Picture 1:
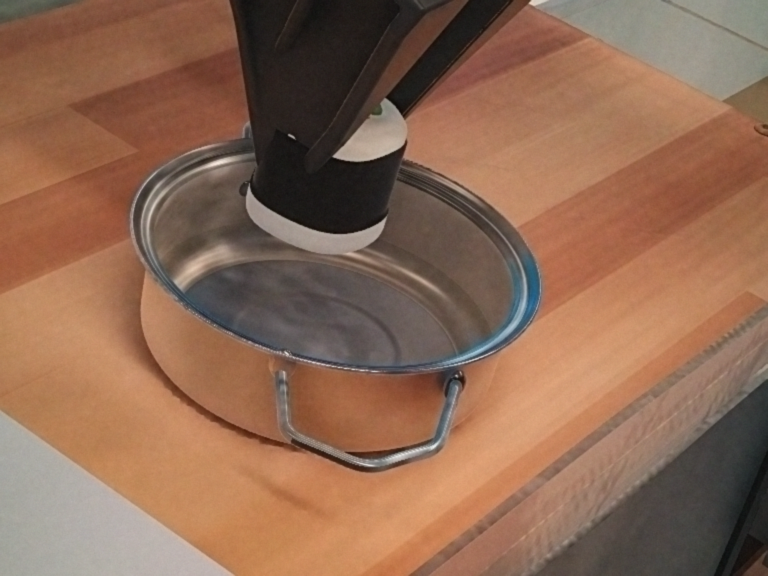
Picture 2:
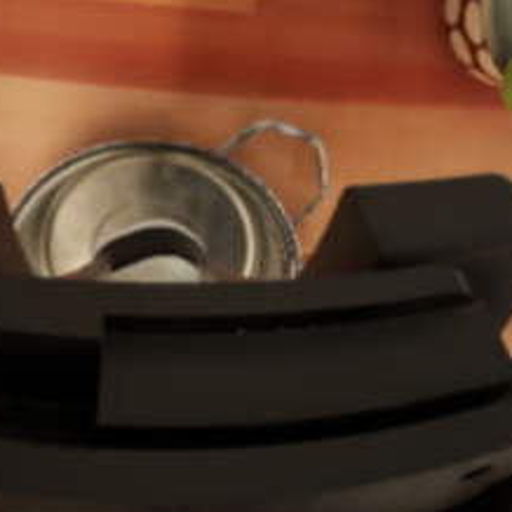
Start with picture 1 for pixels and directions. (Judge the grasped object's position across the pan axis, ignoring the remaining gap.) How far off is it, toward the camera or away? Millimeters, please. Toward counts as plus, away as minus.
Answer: -4.8 mm
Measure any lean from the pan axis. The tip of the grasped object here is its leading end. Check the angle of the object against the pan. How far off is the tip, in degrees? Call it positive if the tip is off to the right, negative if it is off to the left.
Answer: -3°
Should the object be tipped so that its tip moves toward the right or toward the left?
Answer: Its tip should move toward the right.
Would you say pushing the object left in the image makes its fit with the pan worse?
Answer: Yes
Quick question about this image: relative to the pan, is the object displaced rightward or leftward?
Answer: It's displaced leftward.
